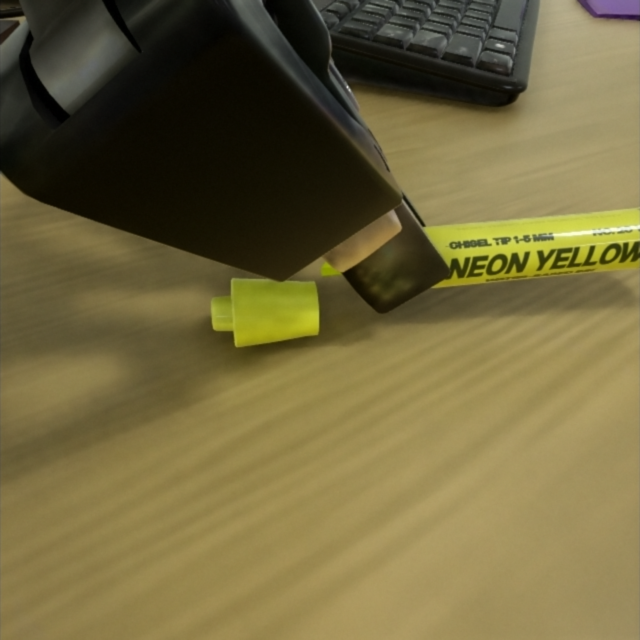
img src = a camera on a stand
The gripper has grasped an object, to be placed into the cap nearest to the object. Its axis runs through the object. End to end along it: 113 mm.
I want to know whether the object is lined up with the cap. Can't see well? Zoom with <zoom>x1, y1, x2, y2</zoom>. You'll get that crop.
<zoom>170, 140, 390, 360</zoom>
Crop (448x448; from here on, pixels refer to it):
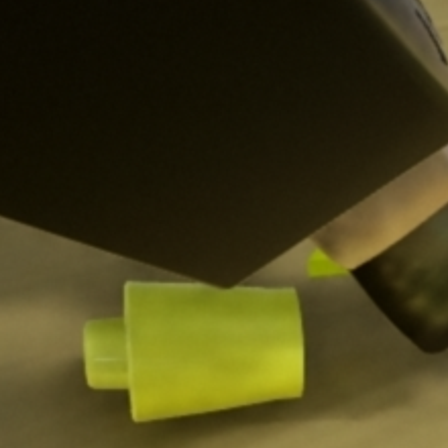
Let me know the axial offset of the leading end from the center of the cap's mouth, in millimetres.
1.7 mm
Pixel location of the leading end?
(306, 263)
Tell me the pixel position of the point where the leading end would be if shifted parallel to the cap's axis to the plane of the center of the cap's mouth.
(294, 264)
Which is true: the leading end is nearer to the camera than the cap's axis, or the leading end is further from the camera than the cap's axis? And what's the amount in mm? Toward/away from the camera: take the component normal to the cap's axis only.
Hard to tell from this view: probably between 6.0 mm nearer and 4.0 mm further. A closer look or another angle would help.
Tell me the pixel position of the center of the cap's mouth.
(296, 342)
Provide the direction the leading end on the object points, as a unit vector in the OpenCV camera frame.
[-0.99, 0.10, -0.10]
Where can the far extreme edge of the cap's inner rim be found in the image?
(290, 341)
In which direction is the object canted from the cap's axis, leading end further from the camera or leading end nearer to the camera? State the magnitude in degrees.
further, 1 degree
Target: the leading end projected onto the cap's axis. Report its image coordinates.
(308, 341)
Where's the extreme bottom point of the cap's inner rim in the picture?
(298, 390)
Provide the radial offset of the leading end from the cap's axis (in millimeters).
10.8 mm
